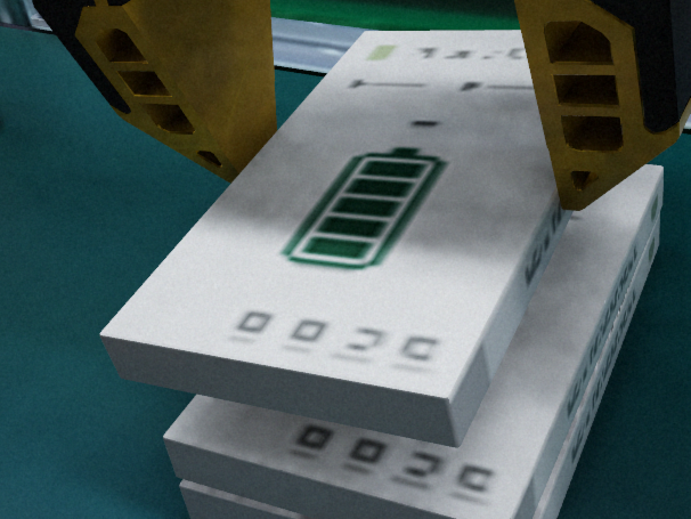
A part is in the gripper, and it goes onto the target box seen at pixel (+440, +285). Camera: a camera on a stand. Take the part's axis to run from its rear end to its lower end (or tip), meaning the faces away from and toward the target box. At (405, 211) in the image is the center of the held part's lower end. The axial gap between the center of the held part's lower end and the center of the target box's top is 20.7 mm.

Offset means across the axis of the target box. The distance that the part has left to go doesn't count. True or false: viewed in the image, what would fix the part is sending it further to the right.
True
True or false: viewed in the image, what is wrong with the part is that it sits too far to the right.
False
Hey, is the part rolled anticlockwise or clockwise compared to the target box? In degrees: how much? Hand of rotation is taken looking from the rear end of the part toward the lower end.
0°
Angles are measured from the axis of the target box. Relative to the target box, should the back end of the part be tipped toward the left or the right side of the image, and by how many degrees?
Toward the right side, 5 degrees
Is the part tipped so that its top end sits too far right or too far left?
left
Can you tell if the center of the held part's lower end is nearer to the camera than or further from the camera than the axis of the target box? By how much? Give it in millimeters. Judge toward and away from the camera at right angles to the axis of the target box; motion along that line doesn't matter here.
3 mm further
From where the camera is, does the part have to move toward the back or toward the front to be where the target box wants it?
front
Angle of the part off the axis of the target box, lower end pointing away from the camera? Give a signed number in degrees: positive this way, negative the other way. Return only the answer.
2
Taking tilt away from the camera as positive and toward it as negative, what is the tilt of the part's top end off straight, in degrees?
-2°
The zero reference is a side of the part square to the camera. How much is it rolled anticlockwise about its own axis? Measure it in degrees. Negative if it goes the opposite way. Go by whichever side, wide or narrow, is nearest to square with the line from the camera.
-31
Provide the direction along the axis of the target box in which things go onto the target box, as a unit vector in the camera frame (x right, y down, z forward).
[0.16, 0.81, 0.56]
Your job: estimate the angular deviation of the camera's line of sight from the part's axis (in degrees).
56
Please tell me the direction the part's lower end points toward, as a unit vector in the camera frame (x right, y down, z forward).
[0.24, 0.79, 0.57]
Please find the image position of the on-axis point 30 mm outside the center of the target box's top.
(427, 181)
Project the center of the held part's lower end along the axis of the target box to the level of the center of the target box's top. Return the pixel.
(415, 281)
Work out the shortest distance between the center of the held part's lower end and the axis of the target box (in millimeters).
7
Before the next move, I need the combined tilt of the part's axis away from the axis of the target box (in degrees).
5
